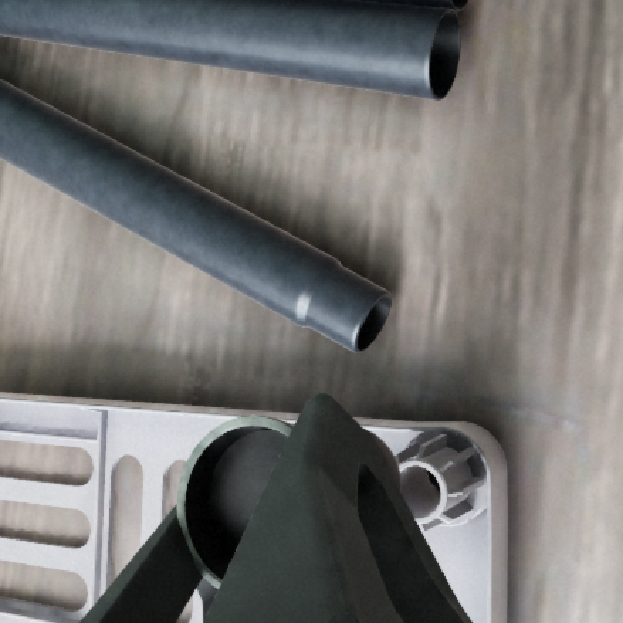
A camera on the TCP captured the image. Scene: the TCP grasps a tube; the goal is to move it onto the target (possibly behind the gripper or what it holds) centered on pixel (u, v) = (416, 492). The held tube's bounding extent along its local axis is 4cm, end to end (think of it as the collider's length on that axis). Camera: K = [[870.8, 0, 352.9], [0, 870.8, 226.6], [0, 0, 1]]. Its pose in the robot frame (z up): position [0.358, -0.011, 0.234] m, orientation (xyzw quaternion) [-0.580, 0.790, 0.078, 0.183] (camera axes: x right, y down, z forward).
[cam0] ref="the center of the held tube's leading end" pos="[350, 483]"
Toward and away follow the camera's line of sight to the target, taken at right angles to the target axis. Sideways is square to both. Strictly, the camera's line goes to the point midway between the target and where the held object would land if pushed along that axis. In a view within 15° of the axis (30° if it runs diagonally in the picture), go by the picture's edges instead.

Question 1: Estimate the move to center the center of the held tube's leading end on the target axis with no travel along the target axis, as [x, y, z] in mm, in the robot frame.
[-7.6, -1.8, 0.0]
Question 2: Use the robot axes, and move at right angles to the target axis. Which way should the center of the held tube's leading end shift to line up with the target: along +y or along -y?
-y
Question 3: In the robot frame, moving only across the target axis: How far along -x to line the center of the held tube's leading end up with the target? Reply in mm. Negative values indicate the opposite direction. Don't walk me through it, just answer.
7.6
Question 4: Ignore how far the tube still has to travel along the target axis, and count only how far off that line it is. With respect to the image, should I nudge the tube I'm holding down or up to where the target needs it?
down
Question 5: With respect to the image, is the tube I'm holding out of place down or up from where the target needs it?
up
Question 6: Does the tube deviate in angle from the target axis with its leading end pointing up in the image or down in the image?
Down
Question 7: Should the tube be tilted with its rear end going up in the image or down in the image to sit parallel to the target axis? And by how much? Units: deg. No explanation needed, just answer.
4.5° down
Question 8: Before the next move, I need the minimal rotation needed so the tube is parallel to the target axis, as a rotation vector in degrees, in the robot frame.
[-1, -5, 0]
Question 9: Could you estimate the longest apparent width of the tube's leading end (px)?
119
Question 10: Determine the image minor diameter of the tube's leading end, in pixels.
105
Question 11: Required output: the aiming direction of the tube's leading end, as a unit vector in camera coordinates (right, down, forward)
[0.38, 0.18, 0.91]
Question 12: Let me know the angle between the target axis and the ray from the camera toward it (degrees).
21.4
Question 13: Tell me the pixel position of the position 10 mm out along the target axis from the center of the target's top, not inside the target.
[401, 500]
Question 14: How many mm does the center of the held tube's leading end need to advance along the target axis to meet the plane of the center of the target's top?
29.5 mm
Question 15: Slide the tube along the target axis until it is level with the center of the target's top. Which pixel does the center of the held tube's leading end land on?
[399, 460]
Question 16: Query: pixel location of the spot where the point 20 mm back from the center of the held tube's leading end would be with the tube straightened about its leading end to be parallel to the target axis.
[306, 504]
